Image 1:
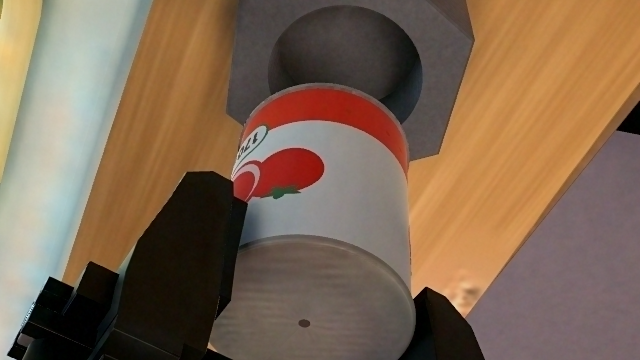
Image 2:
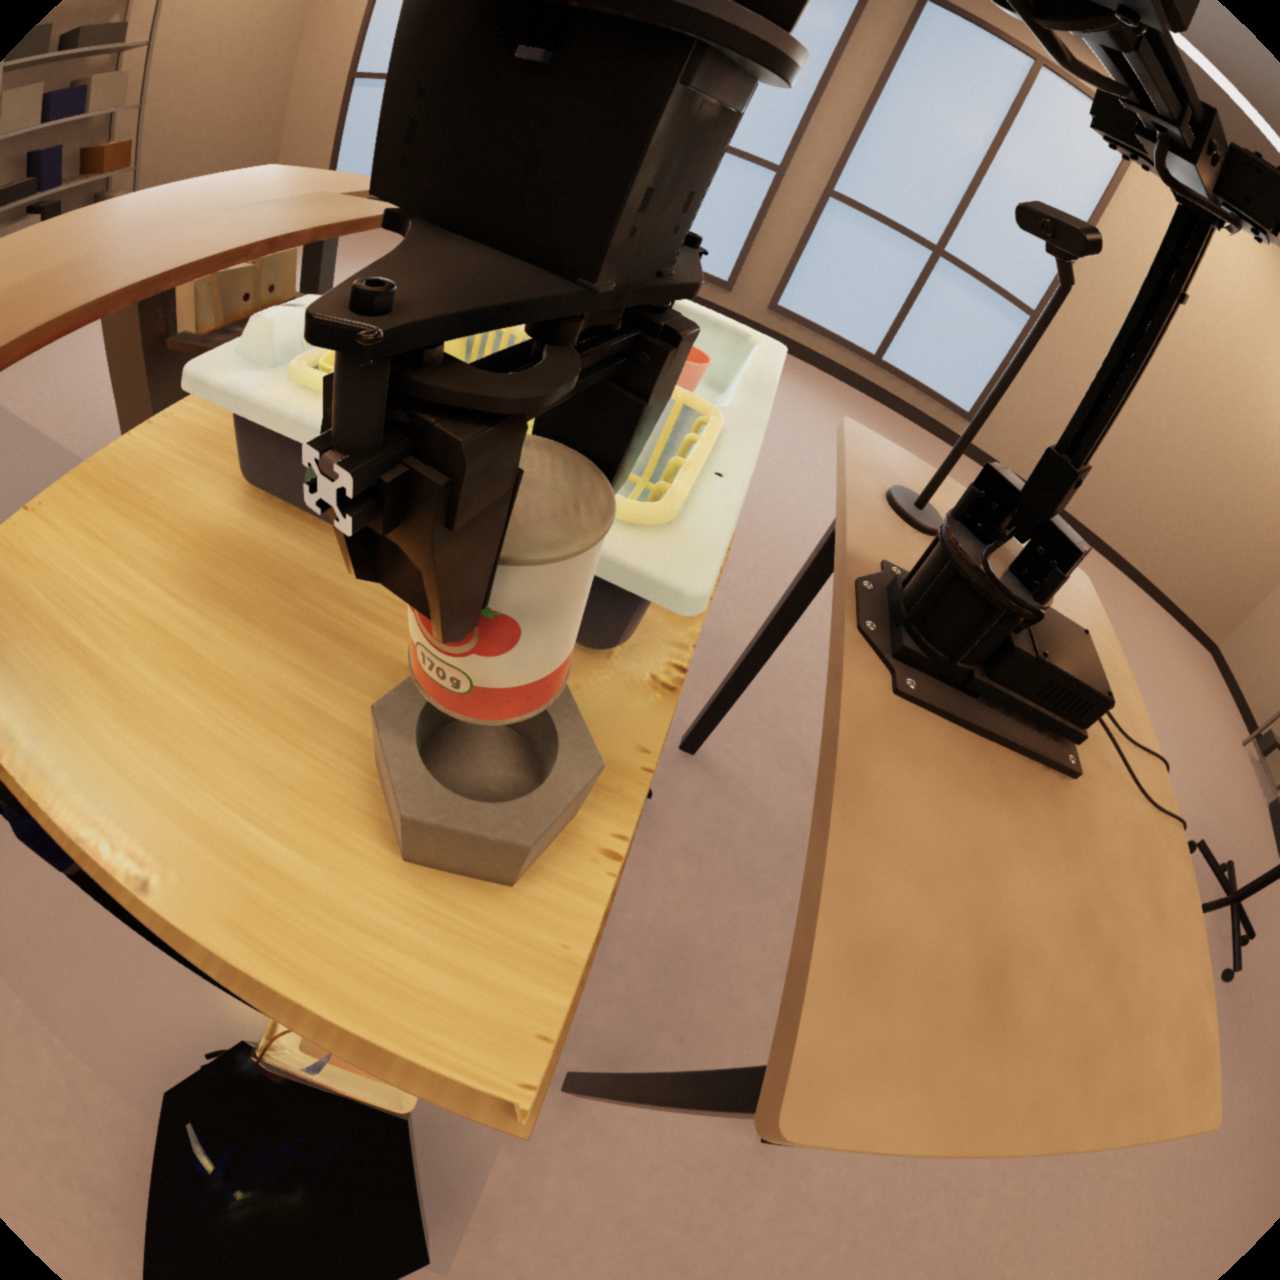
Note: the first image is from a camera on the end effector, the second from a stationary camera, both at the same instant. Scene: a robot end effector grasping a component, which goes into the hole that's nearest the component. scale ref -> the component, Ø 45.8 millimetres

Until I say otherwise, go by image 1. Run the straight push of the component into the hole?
Not yet. Swing the component's rear end 4 degrees toward the viewer, pivoting on its leading end. Shift the component 3 mm to the right and 5 mm toward the viewer. Then guide it straight in.

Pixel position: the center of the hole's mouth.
(344, 79)

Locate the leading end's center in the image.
(323, 155)

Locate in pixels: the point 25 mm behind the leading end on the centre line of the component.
(316, 216)

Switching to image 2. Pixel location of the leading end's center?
(489, 656)

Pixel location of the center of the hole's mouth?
(487, 736)

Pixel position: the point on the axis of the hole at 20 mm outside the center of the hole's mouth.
(495, 702)

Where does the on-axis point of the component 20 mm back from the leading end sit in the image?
(494, 608)

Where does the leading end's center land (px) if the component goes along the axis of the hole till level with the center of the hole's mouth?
(475, 725)

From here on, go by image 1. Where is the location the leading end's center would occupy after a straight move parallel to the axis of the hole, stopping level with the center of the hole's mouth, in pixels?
(332, 91)

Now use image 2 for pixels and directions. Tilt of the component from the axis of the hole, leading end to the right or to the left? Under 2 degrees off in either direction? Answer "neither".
right

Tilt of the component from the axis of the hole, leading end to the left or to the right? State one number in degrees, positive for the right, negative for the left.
4
